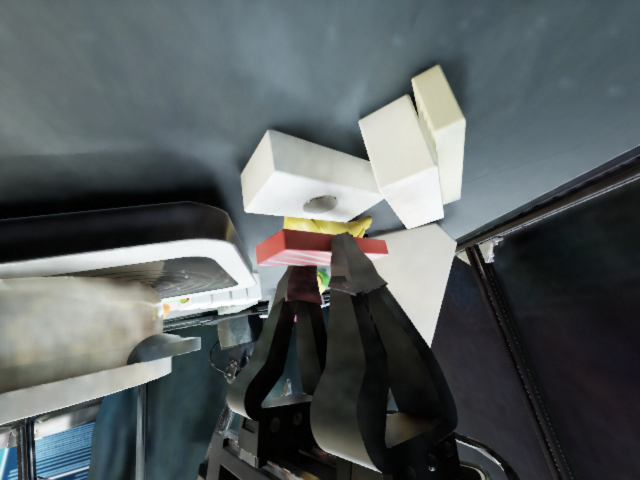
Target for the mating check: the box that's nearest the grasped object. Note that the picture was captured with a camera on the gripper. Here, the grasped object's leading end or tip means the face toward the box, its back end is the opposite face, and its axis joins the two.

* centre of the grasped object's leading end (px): (328, 243)
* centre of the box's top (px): (321, 205)
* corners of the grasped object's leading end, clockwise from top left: (253, 246), (283, 227), (386, 240), (355, 251)
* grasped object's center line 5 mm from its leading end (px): (330, 251)
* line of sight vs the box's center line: 64.8°
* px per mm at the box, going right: 1.9
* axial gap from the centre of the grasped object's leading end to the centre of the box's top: 17.7 mm
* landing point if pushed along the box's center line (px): (322, 213)
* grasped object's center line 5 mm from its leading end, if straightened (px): (330, 251)

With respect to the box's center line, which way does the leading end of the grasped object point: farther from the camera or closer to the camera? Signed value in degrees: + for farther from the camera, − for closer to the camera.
-1.4

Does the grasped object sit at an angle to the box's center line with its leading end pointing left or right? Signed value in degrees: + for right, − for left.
+1.1

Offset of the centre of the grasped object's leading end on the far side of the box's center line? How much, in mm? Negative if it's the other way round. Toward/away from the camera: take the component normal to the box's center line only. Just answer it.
+9.8

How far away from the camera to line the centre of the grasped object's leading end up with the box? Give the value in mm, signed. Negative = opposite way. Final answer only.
-9.8
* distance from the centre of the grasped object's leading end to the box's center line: 9.8 mm
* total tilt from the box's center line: 1.7°
